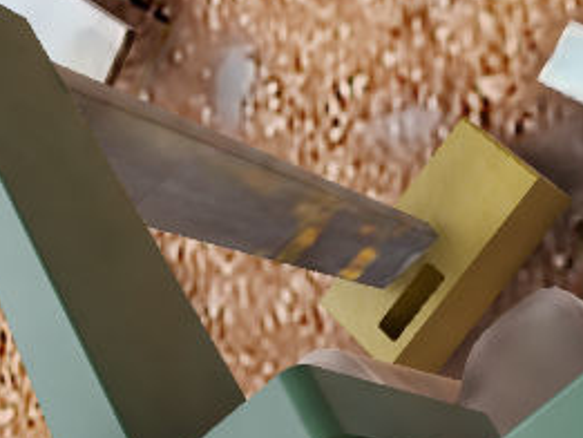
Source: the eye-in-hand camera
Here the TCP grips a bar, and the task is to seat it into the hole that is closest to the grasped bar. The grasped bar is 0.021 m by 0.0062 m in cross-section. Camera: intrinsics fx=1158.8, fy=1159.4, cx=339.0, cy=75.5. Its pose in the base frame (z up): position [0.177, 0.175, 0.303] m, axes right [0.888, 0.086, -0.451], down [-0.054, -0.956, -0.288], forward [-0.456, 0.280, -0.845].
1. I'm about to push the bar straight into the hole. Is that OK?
Not yet. Turn the bar 10 degrees anticlockwise, as seen from its tail end. Move the bar 10.5 mm toward the bottom of the picture and 5.5 mm nearer to the camera. Then push it straight in.
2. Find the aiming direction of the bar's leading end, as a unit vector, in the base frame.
[-0.02, 0.02, -1.00]
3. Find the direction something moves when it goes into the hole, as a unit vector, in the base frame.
[0.00, 0.00, -1.00]
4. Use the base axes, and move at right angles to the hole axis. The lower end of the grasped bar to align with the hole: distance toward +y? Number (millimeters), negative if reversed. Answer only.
-11.6
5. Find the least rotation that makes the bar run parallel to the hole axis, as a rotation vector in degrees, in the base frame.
[-1, -1, 0]
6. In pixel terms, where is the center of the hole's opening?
(411, 301)
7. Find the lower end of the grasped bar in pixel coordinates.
(403, 255)
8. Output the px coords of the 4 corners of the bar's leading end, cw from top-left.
(368, 273), (426, 220), (440, 238), (381, 291)
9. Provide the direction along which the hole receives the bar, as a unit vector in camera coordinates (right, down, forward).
[0.45, 0.29, 0.84]
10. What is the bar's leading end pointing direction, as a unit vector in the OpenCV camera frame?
[0.43, 0.27, 0.86]
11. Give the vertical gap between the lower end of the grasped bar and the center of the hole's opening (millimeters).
1.1
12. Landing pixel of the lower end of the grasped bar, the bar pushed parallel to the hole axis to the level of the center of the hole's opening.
(405, 256)
